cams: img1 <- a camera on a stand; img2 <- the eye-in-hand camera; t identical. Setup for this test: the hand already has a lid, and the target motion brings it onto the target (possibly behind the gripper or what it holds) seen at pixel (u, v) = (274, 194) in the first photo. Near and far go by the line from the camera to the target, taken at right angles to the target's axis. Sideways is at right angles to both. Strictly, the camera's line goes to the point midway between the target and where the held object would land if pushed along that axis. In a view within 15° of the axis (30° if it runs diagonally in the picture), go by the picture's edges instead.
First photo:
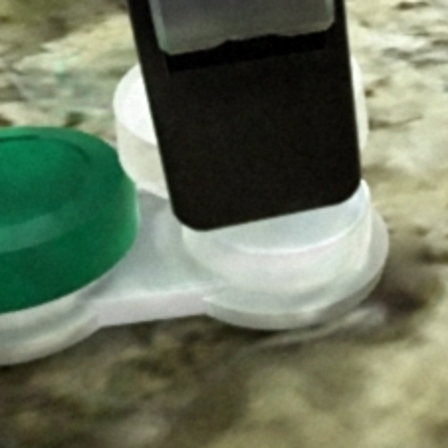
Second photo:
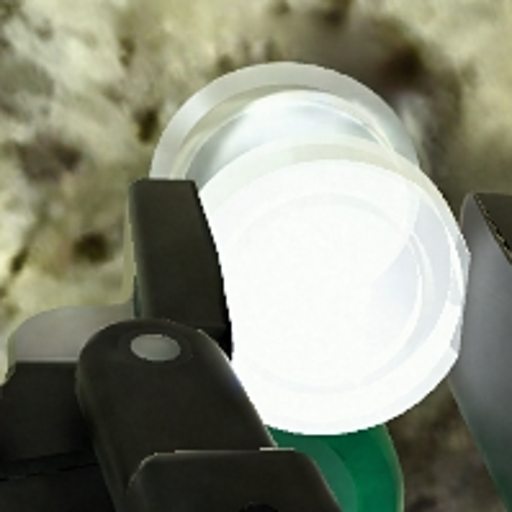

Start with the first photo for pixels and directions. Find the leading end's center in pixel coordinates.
[244, 134]

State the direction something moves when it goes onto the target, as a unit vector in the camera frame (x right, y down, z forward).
[-0.01, 0.90, 0.43]

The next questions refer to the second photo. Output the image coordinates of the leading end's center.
[315, 273]

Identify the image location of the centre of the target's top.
[291, 208]

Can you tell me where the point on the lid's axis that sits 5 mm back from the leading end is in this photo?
[323, 291]

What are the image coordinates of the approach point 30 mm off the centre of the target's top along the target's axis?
[324, 297]

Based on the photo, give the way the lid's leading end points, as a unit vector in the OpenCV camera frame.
[0.01, -0.28, 0.96]

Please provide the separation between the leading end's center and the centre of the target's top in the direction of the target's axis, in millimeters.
11.0

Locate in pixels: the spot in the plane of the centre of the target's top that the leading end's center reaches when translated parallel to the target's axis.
[304, 242]

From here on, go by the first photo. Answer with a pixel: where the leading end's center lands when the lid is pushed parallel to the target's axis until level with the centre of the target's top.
[247, 205]

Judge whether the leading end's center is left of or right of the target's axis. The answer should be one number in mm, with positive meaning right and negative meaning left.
-3.7

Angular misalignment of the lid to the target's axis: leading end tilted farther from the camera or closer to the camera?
farther

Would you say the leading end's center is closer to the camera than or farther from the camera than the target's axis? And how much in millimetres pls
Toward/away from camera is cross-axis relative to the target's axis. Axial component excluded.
2.2 mm closer

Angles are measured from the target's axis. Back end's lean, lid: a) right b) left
b

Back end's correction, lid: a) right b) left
a
